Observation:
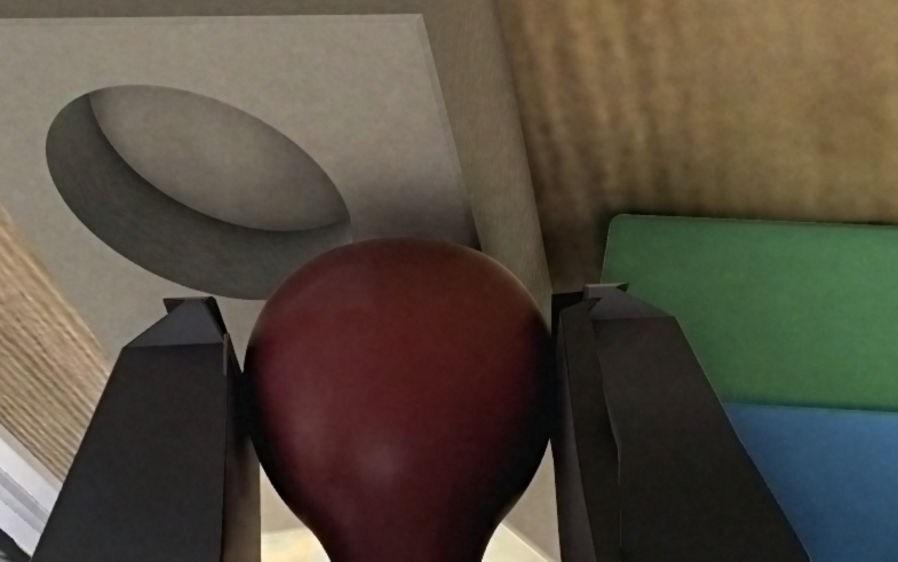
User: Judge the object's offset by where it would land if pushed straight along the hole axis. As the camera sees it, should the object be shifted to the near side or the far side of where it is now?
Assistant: the far side
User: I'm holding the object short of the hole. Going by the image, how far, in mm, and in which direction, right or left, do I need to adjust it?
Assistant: 26.0 mm, left
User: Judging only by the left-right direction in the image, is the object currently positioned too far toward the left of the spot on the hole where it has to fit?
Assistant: No
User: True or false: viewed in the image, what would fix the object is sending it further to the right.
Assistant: False
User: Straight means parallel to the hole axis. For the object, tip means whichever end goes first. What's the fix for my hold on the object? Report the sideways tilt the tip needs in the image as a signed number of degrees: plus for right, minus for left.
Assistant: 16°
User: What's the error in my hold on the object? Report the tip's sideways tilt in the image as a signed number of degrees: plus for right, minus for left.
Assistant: -16°
